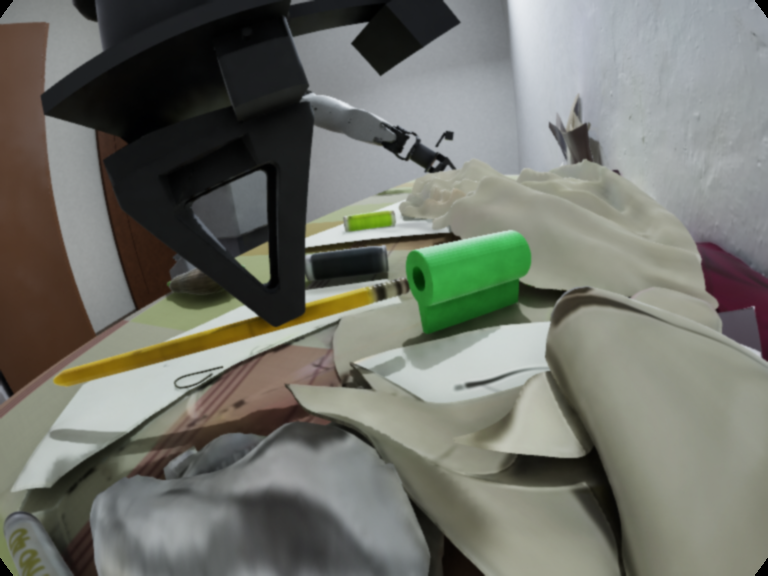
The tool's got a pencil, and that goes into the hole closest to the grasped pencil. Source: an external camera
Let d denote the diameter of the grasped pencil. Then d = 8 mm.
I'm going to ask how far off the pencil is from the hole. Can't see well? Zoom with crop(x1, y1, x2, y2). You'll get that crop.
crop(360, 210, 480, 330)
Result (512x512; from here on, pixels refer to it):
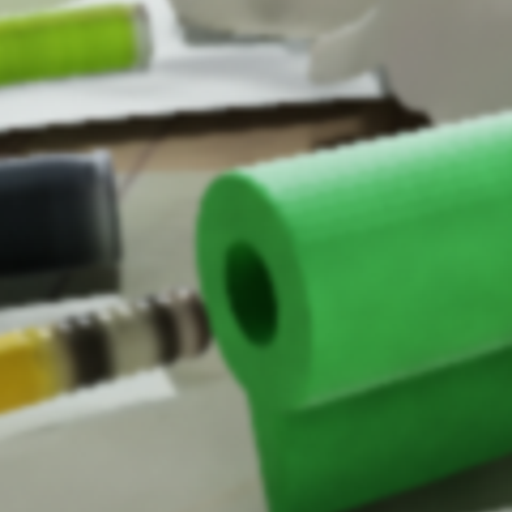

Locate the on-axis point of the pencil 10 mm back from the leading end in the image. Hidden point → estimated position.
(110,344)

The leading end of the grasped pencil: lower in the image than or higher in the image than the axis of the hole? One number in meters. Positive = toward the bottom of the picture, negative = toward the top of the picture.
0.001

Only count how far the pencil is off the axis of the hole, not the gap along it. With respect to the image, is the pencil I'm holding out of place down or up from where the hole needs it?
down

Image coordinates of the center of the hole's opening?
(250,293)

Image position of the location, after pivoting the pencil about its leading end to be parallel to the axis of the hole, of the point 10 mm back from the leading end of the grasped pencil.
(110,342)

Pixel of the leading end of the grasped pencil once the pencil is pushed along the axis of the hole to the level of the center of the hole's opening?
(271,301)

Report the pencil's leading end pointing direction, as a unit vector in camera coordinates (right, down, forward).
[0.92, -0.25, 0.31]

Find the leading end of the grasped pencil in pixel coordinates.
(196,320)

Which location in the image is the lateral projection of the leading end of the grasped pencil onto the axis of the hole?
(177,312)

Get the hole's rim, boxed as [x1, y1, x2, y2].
[224, 239, 277, 347]

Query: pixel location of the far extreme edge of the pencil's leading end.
(183,323)

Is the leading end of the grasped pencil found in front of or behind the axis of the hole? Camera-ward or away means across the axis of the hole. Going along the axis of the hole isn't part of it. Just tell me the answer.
in front

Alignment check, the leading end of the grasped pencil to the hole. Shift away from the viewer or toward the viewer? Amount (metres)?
0.005 m away
